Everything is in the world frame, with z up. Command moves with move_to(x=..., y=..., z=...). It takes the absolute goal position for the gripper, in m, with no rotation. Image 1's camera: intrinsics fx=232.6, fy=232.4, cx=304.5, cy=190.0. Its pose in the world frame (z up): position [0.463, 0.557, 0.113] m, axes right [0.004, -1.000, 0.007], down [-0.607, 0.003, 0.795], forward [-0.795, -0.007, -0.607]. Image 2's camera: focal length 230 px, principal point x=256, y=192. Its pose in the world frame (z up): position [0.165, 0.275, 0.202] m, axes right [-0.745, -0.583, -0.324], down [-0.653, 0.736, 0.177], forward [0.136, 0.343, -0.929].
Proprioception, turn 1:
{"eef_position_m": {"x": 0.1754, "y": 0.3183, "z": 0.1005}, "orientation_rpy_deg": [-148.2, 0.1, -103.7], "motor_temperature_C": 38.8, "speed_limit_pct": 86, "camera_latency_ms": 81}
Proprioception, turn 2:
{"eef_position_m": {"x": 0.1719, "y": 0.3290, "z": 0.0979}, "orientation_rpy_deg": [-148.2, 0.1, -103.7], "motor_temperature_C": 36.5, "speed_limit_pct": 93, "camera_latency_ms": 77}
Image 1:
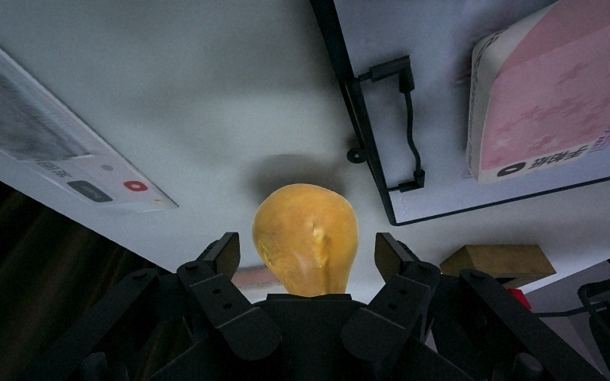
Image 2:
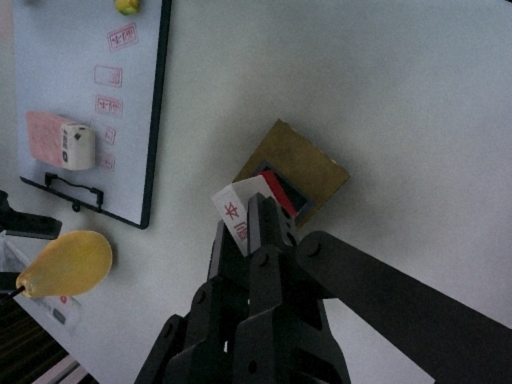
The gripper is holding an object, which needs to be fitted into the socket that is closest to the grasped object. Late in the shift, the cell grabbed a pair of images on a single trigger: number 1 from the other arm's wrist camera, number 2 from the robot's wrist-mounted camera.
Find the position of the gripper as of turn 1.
{"x": 0.1754, "y": 0.3183, "z": 0.1005}
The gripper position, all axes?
{"x": 0.1719, "y": 0.3290, "z": 0.0979}
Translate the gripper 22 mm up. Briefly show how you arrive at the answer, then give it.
Now at {"x": 0.1719, "y": 0.3290, "z": 0.0979}
Move by {"x": 0.0000, "y": 0.0000, "z": 0.0220}
x: 0.1719 + 0.0000 = 0.1719
y: 0.3290 + 0.0000 = 0.3290
z: 0.0979 + 0.0220 = 0.1199
So: move_to(x=0.1719, y=0.3290, z=0.1199)
